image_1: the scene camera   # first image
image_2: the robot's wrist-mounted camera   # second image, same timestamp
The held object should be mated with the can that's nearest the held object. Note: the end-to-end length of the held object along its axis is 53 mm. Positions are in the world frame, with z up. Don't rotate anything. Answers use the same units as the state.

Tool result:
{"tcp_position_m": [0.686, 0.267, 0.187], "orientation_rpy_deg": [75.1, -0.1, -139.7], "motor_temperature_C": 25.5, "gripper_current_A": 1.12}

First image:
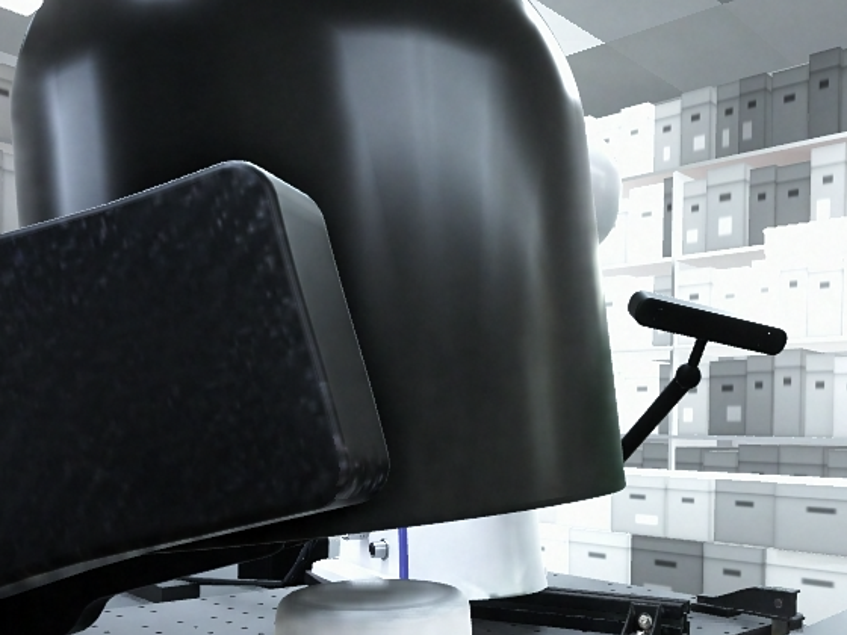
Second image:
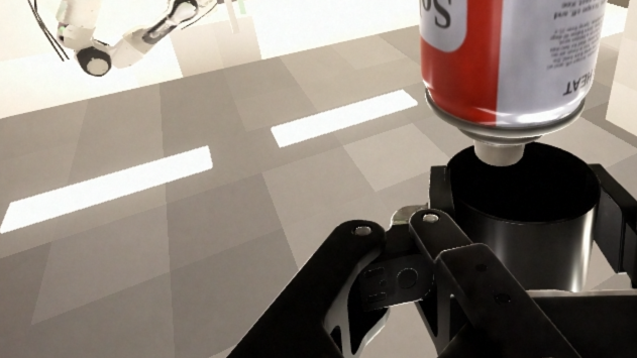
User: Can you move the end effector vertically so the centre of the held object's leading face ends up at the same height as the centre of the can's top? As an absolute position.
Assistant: [0.686, 0.267, 0.181]
